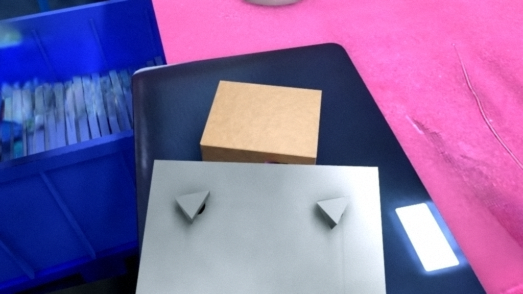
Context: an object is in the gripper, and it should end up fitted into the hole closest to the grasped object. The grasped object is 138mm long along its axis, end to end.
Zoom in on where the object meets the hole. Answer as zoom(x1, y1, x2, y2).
zoom(230, 90, 330, 190)
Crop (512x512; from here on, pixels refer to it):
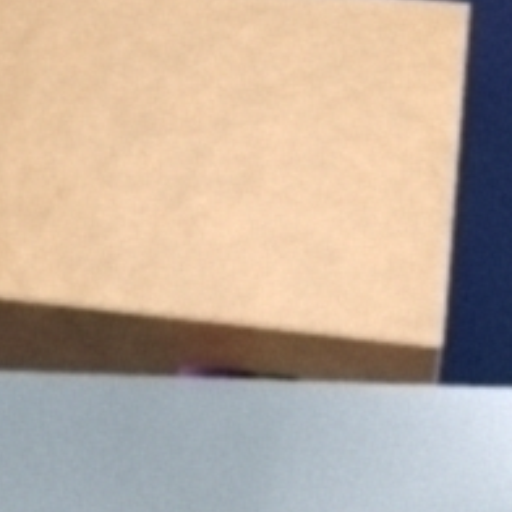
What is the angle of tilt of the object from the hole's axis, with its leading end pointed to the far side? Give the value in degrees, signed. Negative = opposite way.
10
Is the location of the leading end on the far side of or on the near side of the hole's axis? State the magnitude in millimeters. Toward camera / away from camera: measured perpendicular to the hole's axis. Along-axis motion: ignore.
4.2 mm to the near side
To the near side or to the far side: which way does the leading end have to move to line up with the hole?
far side
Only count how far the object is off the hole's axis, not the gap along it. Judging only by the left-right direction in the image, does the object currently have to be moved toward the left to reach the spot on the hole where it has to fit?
No
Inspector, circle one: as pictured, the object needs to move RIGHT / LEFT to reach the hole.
Right
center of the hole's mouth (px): (263, 402)
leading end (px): (211, 371)
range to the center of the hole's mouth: 22.5 cm
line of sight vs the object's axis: 41 degrees
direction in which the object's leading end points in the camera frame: [0.04, -0.63, 0.77]
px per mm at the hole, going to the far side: 6.2
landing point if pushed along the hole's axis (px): (211, 367)
